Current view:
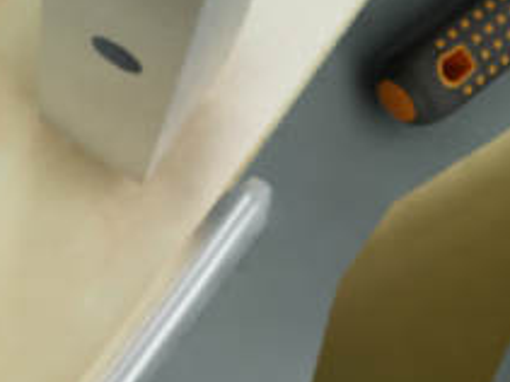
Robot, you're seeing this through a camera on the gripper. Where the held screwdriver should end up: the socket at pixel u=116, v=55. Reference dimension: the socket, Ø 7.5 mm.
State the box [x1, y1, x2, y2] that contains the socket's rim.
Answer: [91, 36, 142, 73]
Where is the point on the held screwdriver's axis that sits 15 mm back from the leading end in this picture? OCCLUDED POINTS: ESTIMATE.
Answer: (192, 277)
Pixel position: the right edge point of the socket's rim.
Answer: (142, 71)
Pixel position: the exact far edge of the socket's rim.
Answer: (113, 64)
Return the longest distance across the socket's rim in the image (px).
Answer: 60 px
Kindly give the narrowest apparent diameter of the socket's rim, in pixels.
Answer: 19 px
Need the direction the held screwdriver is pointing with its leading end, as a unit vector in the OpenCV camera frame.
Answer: [0.60, -0.73, 0.32]
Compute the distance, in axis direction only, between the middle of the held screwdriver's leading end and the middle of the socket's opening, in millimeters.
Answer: 3.3 mm
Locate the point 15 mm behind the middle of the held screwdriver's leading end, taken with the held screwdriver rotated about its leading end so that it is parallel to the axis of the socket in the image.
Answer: (198, 285)
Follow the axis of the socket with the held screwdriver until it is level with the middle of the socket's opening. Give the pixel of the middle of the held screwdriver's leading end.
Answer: (275, 164)
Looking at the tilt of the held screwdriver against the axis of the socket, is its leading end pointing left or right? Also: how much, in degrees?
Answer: right, 4.7°
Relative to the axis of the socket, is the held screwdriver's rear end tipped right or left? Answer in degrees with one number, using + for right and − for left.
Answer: -4.7
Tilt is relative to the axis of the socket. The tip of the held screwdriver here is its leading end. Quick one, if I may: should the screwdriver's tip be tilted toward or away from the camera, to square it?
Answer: Toward
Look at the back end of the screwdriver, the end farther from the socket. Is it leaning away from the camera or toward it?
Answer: Toward it
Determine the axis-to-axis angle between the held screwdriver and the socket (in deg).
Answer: 6.6°
